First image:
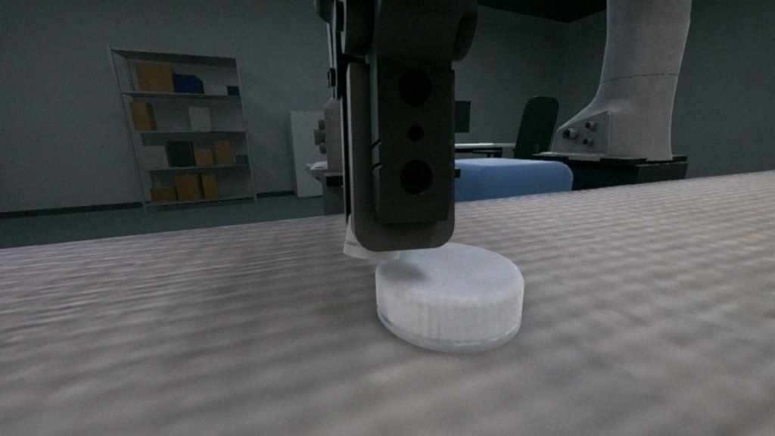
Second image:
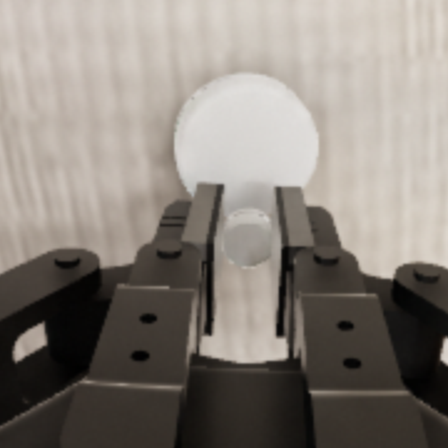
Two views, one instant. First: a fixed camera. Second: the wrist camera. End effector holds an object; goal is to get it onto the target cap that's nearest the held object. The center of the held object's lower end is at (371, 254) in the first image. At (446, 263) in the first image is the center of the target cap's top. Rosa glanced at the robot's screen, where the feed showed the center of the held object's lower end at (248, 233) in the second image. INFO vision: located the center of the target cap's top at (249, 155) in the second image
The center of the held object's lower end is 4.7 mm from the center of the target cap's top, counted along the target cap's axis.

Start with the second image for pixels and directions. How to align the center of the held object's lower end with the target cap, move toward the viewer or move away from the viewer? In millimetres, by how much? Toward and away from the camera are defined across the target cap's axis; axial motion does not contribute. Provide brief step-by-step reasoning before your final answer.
The second image: leading end at (248, 233), target cap at (249, 155)
The first image: leading end at (371, 254), target cap at (446, 263)
Let g be the gap along the axis, d the offset away from the second image's camera, and s the offset to the right in the second image
s ≈ -7.9 mm
In the second image it looks 18.7 mm out along the axis: 0.38 g + 0.92 d + 0.06 s = 18.7
In the first image it looks 1.1 mm out along the axis: 0.92 g - 0.29 d - 0.27 s = 1.1
Solving: g = 4.8 mm, d = 18.9 mm
=> 18.9 mm toward

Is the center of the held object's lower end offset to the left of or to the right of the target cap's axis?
left

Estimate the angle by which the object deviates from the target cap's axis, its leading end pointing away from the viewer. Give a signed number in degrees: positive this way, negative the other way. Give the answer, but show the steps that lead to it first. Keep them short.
If it were straight, the object would be seen about 29° from end-on
It's seen about 17° from end-on
Its rear end leans 29 - 17 = 12° toward the viewer, so its leading end points away from the viewer
=> 12

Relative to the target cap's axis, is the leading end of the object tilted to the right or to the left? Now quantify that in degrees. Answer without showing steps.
6° right
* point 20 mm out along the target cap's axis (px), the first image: (449, 189)
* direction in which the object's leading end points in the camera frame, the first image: [-0.11, 0.99, 0.04]
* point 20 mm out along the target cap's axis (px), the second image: (263, 184)
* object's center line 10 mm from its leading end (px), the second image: (247, 245)
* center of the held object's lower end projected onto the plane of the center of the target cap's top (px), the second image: (245, 225)
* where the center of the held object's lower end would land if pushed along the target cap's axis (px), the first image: (371, 271)

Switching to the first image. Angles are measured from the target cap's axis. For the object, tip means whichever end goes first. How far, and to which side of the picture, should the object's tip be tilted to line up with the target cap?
6° to the right

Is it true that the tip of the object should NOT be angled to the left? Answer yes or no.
yes
